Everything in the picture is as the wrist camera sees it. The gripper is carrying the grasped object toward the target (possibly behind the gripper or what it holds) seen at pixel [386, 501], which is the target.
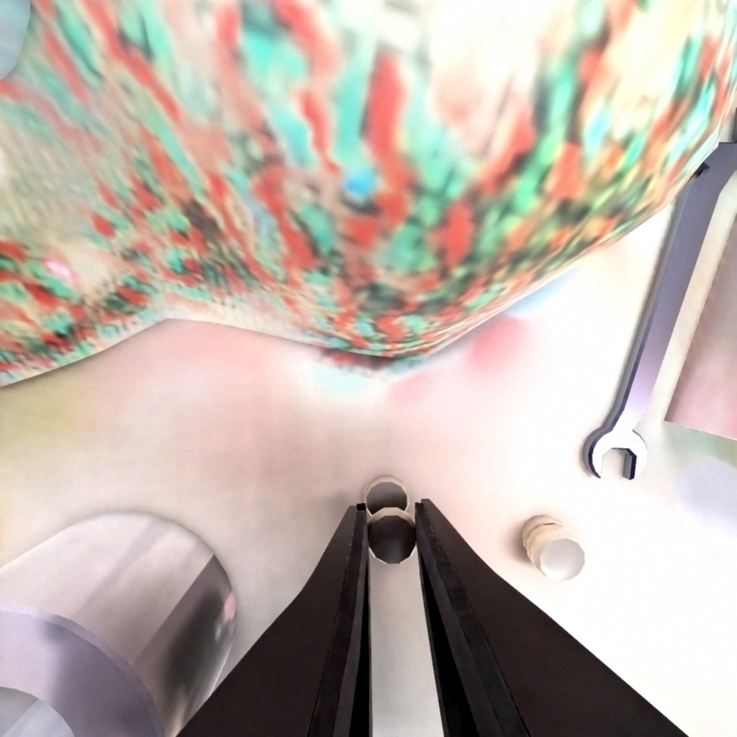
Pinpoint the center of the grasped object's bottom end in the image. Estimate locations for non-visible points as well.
(391, 532)

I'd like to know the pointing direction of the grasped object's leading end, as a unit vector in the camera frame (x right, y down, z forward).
[0.03, 0.07, 1.00]

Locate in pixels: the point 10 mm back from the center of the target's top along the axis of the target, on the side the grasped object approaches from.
(388, 518)

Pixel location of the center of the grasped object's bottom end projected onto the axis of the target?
(388, 515)

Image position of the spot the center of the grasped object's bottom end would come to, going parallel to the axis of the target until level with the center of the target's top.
(389, 516)

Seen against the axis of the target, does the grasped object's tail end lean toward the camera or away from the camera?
Toward

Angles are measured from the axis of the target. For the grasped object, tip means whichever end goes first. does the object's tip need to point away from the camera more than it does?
no

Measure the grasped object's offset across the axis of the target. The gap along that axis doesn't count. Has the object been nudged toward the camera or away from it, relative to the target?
Away from it

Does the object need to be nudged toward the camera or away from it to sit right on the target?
Toward it

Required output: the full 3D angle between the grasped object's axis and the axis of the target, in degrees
8.4°
